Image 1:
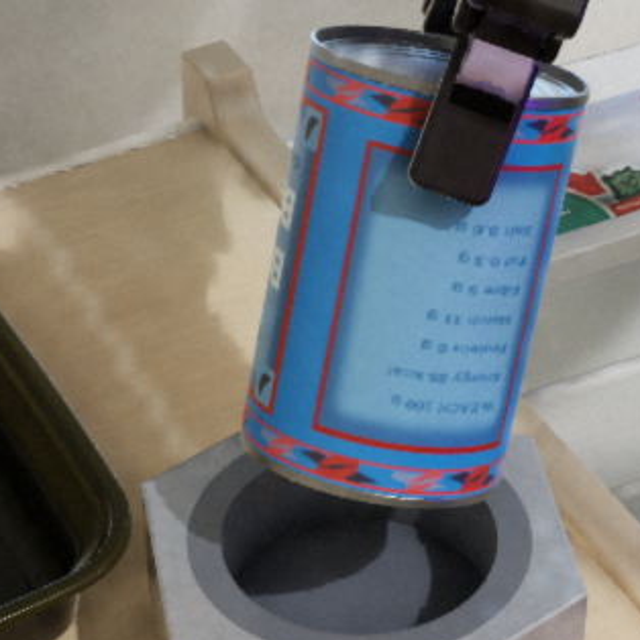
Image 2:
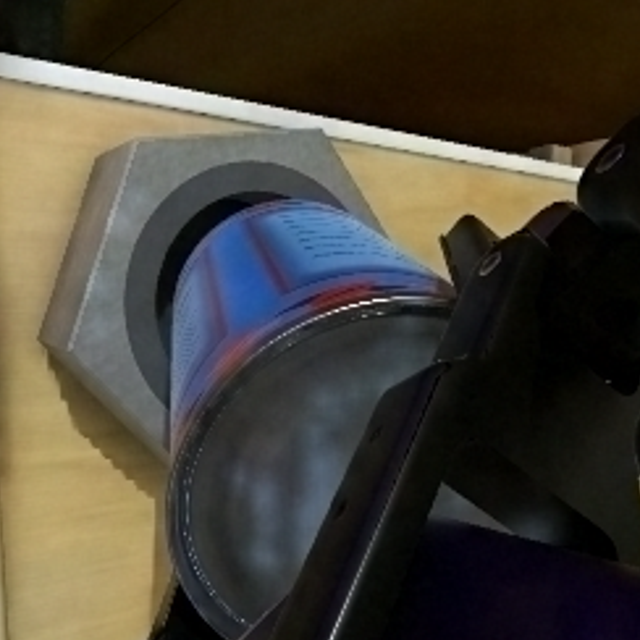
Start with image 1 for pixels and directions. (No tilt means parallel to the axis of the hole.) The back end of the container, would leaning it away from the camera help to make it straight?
No

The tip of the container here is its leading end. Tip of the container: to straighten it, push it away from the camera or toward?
Away

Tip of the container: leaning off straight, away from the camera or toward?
Toward

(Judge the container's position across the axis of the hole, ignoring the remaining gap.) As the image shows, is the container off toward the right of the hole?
Yes

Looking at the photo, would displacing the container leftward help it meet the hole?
Yes

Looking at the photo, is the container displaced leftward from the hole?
No

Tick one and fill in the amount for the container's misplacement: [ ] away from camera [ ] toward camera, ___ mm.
Away from camera, 4.1 mm

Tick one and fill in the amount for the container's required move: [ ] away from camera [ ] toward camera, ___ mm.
Toward camera, 4.1 mm

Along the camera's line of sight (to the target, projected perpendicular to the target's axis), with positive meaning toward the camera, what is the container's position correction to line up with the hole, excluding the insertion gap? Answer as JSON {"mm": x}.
{"mm": 4.1}

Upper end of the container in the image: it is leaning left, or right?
right
